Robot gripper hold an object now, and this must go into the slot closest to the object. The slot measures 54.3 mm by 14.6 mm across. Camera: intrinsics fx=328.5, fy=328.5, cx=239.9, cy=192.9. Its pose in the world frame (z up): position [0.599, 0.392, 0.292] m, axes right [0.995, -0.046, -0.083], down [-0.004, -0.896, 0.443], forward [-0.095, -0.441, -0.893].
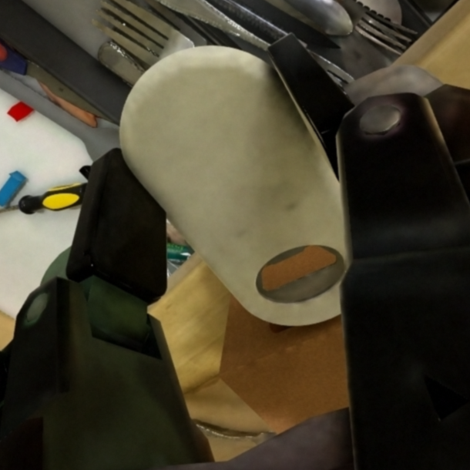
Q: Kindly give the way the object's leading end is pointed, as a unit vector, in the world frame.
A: [0.46, -0.88, -0.11]

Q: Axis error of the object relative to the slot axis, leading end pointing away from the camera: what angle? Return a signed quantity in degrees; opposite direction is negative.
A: 7.4

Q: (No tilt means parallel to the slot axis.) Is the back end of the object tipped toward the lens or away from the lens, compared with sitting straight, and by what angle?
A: Toward the lens, 7.4°

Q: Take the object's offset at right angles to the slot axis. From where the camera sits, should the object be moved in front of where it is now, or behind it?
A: behind

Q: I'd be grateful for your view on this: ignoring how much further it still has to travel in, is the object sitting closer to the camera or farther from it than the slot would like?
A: closer

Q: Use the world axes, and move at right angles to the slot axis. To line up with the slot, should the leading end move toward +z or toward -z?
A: -z

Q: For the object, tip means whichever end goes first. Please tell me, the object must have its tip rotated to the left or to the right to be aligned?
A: To the right.

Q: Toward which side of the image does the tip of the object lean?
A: Left

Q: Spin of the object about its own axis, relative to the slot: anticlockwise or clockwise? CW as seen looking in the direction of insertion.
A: Anticlockwise

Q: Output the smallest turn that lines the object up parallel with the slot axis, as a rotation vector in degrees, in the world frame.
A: [-5, -3, 5]

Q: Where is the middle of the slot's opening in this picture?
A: (324, 299)

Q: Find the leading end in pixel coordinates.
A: (328, 313)

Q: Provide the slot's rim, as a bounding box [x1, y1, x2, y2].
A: [269, 266, 387, 331]

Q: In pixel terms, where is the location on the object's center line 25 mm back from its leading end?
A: (300, 271)

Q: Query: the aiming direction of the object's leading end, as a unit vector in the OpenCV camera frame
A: [0.51, 0.74, 0.44]

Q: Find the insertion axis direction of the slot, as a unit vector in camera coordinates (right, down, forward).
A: [0.57, 0.76, 0.32]

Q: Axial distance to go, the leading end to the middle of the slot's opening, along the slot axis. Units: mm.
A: 4.1 mm

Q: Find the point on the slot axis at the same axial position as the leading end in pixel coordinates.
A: (319, 293)

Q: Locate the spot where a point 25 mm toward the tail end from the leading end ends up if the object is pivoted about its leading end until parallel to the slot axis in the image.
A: (294, 268)

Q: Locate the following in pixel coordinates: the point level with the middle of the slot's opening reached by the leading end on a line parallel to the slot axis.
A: (333, 320)
